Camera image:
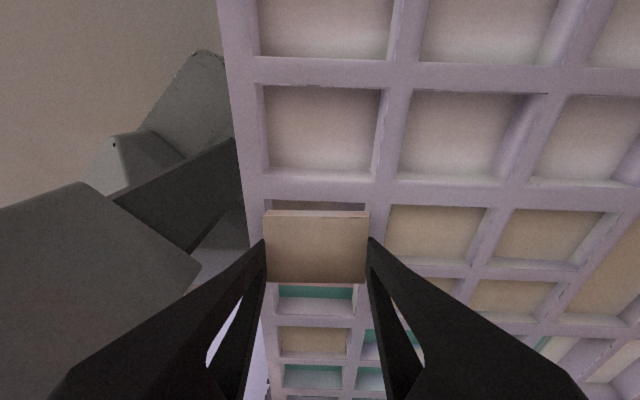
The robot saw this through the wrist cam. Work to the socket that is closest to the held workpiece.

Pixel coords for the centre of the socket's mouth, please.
(317, 233)
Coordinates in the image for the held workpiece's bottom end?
(316, 242)
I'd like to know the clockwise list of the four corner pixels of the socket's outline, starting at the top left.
(264, 199), (372, 203), (362, 263), (270, 259)
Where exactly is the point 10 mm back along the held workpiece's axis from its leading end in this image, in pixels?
(315, 251)
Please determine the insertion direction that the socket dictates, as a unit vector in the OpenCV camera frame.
[0.02, -0.44, 0.90]
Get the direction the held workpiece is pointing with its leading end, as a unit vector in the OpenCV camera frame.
[0.01, -0.26, 0.97]
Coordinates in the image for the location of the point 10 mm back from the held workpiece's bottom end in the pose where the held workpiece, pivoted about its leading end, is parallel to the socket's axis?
(315, 254)
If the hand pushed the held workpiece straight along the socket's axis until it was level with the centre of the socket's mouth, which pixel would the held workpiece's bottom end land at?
(316, 237)
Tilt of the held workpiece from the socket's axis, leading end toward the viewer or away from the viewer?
away
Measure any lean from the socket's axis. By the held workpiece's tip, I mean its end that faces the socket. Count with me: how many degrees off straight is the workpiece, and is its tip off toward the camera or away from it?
11.2 degrees, away from the camera.
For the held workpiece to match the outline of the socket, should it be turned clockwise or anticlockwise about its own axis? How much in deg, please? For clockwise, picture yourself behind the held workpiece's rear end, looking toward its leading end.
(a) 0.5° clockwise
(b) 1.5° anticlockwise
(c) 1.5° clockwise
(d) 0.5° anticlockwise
c
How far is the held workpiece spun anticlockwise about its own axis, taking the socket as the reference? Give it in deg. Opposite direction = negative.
1.5
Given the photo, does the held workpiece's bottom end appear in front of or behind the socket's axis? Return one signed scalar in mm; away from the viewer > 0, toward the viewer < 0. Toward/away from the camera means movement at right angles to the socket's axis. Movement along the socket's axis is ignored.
2
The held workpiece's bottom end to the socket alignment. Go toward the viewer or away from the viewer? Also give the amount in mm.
toward, 2 mm
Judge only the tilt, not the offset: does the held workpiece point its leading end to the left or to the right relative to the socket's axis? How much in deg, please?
0.0°
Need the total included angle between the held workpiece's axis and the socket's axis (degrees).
11.2°
